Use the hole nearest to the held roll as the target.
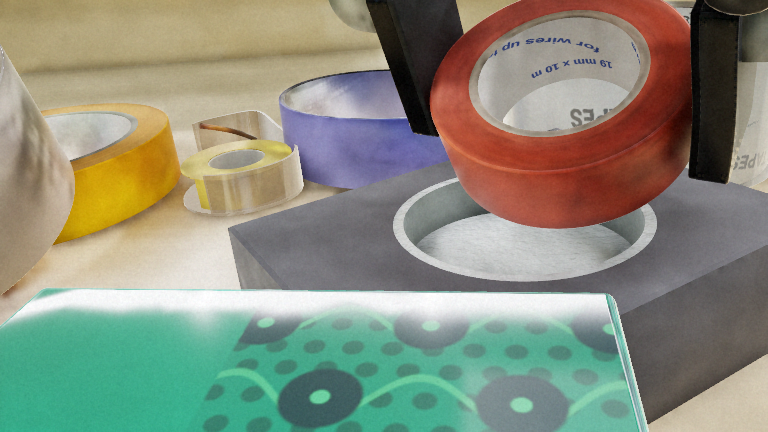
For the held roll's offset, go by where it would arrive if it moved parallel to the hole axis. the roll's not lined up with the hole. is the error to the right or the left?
to the right
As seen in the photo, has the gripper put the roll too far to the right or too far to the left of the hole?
It has put it too far to the right.
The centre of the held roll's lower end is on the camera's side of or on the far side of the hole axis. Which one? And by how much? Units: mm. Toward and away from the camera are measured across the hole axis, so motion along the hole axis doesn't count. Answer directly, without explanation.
Far side, 5 mm
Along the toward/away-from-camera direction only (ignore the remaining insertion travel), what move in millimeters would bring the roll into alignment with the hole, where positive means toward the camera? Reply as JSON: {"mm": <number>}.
{"mm": 5}
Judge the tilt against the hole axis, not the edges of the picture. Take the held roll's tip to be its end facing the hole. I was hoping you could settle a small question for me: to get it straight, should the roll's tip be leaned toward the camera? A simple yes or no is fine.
Yes
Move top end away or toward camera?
away
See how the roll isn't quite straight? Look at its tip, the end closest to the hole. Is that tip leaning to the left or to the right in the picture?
Right
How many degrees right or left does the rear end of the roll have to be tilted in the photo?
9° right.
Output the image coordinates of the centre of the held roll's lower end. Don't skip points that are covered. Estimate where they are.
(568, 131)
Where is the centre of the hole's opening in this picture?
(519, 215)
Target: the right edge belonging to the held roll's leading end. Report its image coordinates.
(699, 114)
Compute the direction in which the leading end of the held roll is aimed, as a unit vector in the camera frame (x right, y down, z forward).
[0.34, 0.57, 0.75]
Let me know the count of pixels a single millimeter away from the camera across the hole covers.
1.9
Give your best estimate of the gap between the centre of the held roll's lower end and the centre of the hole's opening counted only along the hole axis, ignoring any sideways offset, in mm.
19 mm
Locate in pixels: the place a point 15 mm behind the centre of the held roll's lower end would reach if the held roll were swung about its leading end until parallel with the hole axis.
(569, 64)
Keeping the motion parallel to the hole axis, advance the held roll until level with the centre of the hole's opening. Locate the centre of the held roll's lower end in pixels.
(566, 206)
